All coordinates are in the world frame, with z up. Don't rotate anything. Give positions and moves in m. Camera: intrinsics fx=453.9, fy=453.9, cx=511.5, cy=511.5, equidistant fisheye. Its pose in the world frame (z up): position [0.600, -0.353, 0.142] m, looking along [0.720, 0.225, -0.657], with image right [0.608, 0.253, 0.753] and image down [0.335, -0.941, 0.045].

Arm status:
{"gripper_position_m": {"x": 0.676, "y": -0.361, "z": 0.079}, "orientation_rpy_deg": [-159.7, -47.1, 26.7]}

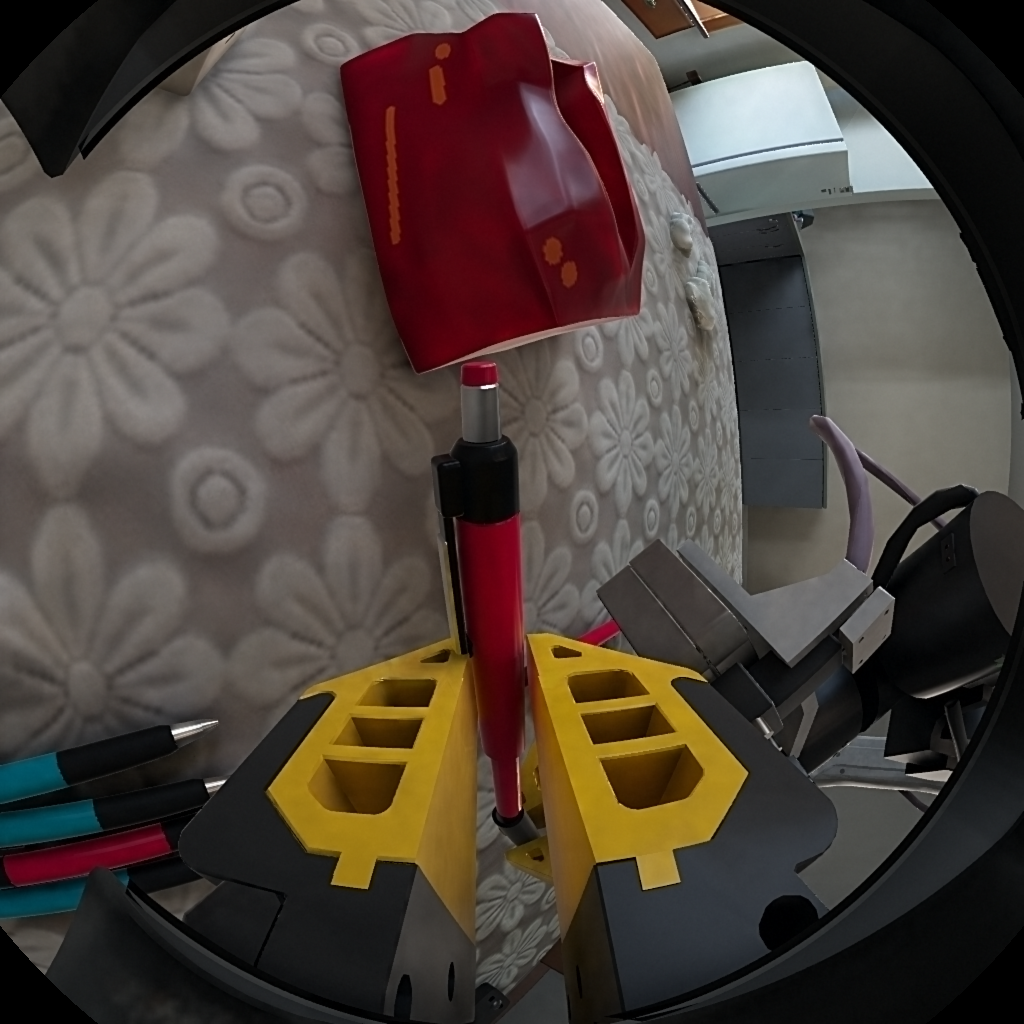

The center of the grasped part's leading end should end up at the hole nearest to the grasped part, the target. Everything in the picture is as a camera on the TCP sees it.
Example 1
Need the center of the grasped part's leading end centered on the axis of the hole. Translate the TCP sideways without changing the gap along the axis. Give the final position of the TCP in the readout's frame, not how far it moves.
{"x": 0.676, "y": -0.361, "z": 0.075}

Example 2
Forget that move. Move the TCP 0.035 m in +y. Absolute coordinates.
{"x": 0.676, "y": -0.326, "z": 0.079}

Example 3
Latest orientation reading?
[-159.7, -47.1, 26.7]
